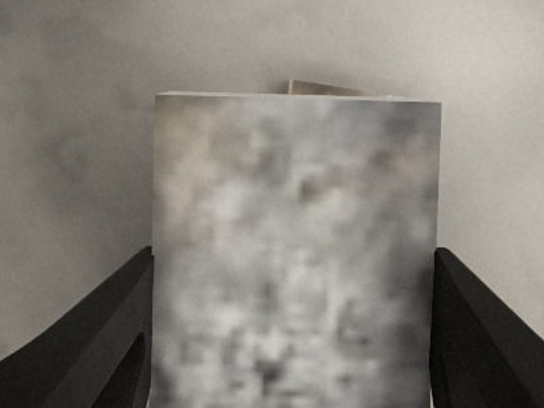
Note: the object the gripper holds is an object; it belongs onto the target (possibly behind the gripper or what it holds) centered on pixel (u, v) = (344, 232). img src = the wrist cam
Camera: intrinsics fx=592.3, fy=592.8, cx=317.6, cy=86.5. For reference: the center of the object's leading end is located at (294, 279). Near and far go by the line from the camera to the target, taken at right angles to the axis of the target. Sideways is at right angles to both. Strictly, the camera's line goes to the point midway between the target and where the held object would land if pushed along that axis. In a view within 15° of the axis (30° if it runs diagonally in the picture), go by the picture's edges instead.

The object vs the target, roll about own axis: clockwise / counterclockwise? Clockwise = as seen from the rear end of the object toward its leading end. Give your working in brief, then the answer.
Across its leading end, its midline runs from (166, 276) to (420, 281)
Matched to the target, that would run from (168, 259) to (418, 298)
So it's rolled about 8° counterclockwise
Answer: Counterclockwise
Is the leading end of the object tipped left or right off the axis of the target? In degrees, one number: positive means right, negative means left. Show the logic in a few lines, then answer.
Leading end at (294, 279)
10 mm back along its center line: (293, 299)
If it were straight, that would be at (301, 297)
The difference has a component of 7.3 px left
At about 5.62 px/mm, that's 7.3 / 5.62 = 1.3 mm
Its rear end leans asin(1.3 / 10) = 7° that way, so its leading end points right
Answer: 7
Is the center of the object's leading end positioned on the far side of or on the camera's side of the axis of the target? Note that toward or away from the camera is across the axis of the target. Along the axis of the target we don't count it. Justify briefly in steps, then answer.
Leading end at (294, 279), target at (344, 232)
Gap along the axis ≈ 47.5 mm
Pushed straight on, it lands at (273, 220)
Its miss has a component of 47.6 px towards the camera
Scale that way ≈ 3.48 px/mm
Offset = 47.6 / 3.48 = 13.7 mm
Answer: Camera's side
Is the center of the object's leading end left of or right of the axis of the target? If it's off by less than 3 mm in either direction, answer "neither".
Left
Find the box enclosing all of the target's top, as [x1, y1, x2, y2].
[246, 78, 439, 379]
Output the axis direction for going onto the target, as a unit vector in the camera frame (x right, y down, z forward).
[-0.16, -0.02, 0.99]
